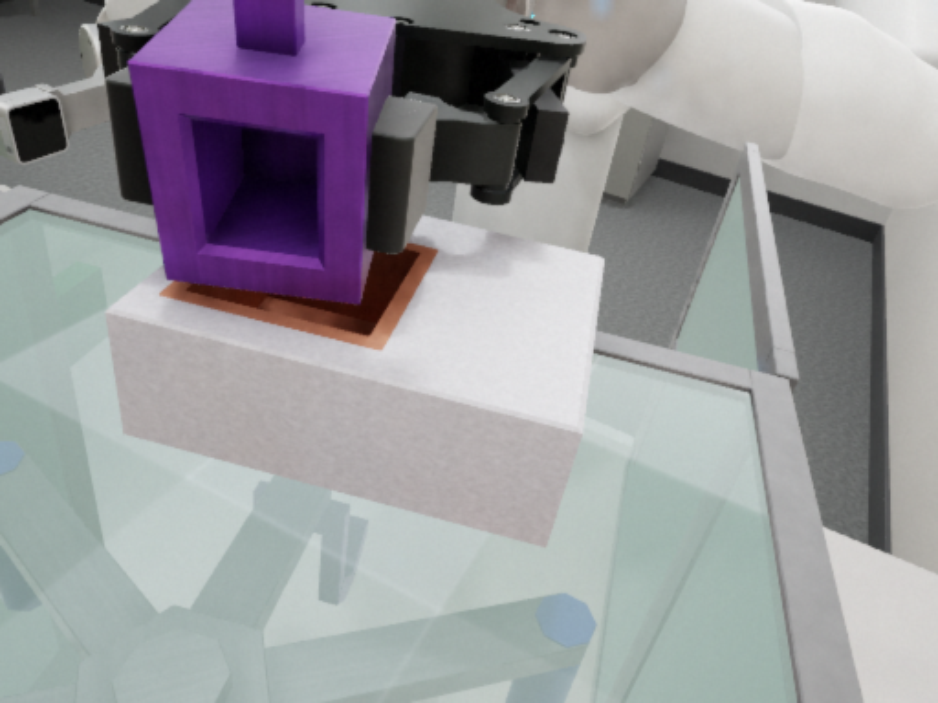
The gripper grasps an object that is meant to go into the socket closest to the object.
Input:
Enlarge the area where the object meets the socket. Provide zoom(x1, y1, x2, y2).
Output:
zoom(40, 0, 530, 490)
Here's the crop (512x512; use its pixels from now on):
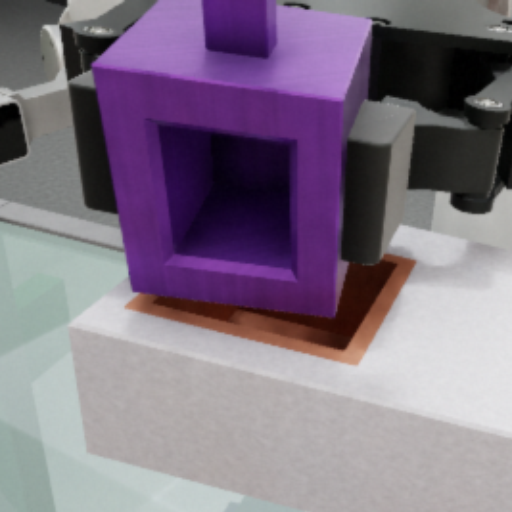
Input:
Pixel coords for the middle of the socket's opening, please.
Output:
[285, 281]
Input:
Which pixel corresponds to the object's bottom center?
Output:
[256, 250]
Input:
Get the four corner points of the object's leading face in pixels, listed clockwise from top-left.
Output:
[191, 192], [360, 215], [334, 319], [131, 293]
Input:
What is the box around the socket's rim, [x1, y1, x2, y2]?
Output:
[151, 225, 397, 351]
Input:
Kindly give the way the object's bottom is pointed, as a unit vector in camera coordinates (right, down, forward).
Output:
[-0.13, 0.74, 0.66]
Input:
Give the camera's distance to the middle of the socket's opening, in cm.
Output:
13.2 cm
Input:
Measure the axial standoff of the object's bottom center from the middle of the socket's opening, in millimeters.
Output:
4.7
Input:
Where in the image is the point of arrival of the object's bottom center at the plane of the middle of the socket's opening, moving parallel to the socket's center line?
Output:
[256, 275]
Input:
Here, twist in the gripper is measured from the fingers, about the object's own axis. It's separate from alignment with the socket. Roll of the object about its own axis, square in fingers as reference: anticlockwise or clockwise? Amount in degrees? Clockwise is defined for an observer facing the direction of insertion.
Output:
7 degrees anticlockwise
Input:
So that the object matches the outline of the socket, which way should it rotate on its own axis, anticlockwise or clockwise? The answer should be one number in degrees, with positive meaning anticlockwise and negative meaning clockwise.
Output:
-10
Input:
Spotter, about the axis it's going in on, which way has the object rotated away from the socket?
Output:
Counterclockwise
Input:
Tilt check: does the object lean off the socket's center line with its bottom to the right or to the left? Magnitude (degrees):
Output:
3 degrees right
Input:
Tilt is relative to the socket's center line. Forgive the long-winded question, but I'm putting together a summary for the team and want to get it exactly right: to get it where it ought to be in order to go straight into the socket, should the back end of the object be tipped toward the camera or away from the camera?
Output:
Away
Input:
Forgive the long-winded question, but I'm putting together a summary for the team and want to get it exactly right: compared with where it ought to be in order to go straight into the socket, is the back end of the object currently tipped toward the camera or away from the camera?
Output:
Toward
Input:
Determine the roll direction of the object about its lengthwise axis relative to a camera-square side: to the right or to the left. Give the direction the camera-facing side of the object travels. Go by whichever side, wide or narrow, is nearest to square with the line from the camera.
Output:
left
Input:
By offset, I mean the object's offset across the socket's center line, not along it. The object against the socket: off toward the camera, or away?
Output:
away
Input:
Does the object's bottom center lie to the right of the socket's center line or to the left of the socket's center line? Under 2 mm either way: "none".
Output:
left
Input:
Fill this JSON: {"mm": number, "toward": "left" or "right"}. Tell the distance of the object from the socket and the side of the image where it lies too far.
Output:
{"mm": 4.7, "toward": "left"}
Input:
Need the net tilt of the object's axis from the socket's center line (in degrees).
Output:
7
